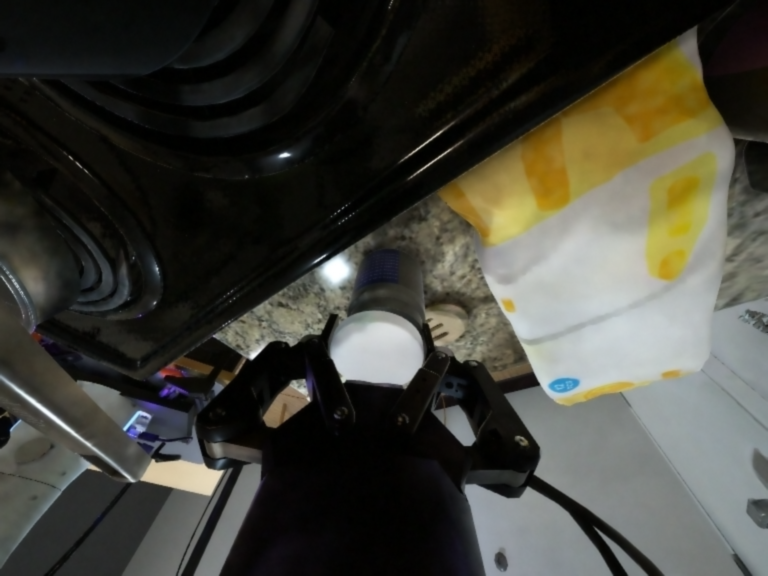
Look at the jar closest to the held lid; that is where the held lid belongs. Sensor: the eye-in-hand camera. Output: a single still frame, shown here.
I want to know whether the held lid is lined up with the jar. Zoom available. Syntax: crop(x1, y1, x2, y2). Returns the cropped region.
crop(270, 240, 450, 420)
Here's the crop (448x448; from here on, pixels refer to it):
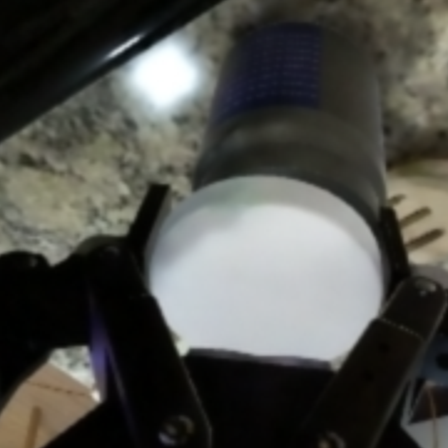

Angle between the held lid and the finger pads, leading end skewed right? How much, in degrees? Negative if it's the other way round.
1

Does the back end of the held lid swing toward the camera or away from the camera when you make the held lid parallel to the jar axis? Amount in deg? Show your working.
Leading end at (267, 266)
10 mm back along its center line: (264, 292)
If it were straight, that would be at (264, 295)
The difference has a component of 2.7 px toward the camera
At about 2.19 px/mm, that's 2.7 / 2.19 = 1.2 mm
Its back end leans asin(1.2 / 10) = 7° that way, so its leading end points away from the camera
Answer: 7° away

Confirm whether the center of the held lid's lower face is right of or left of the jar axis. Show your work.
Leading end at (267, 266), jar at (285, 238)
Gap along the axis ≈ 11.3 mm
Pushed straight on, it lands at (271, 236)
Its miss has a component of 13.7 px left
Scale that way ≈ 3.28 px/mm
Offset = 13.7 / 3.28 = 4.2 mm
Answer: left

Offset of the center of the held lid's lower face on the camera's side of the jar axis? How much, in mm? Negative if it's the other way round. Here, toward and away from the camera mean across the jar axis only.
0.0

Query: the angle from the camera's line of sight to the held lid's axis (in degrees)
45
